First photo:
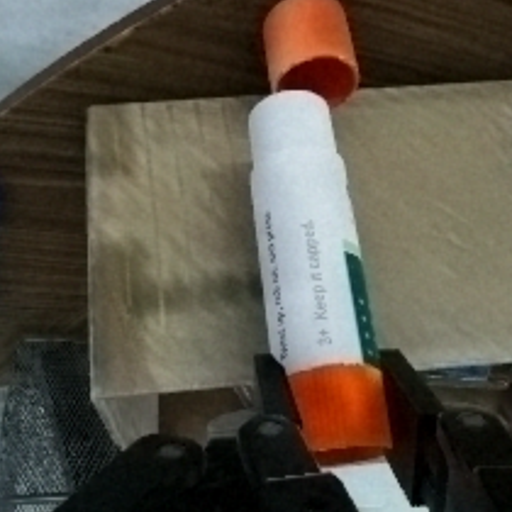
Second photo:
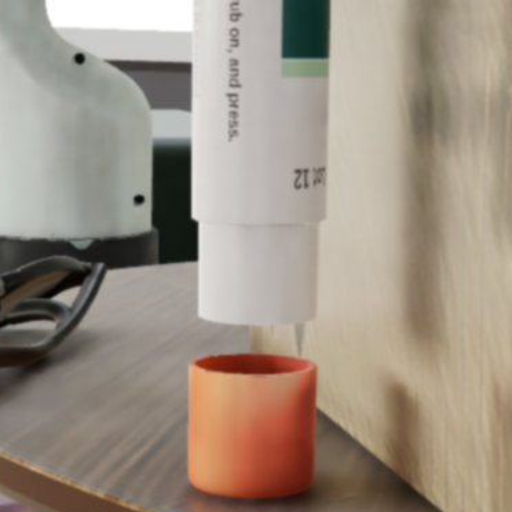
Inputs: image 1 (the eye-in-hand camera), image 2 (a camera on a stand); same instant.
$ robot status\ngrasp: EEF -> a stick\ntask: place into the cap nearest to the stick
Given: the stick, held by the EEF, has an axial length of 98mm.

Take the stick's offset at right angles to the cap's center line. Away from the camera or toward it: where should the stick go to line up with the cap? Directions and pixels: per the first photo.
Away from it

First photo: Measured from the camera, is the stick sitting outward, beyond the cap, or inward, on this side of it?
Inward

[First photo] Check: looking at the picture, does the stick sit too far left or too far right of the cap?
Too far left

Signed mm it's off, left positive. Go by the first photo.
9.3 mm

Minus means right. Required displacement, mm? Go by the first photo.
-9.3 mm
